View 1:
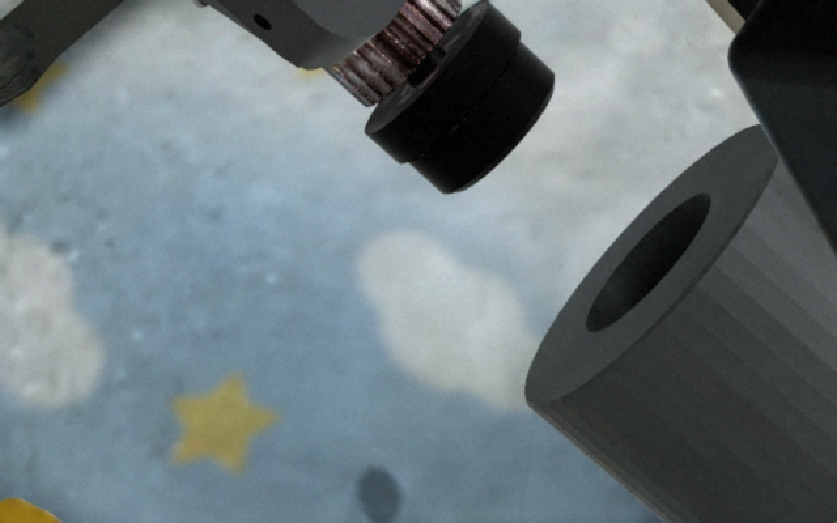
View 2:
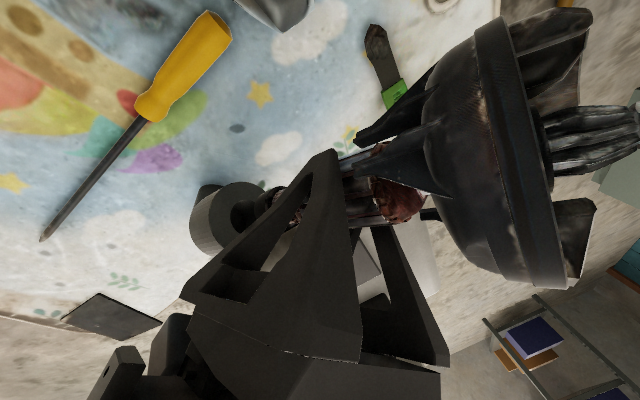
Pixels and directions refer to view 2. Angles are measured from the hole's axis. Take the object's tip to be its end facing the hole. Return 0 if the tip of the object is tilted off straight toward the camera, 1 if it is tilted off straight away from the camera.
1
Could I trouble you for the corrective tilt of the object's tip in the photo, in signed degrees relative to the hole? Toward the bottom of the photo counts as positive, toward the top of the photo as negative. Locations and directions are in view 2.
+3°
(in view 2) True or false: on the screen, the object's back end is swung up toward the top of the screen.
False
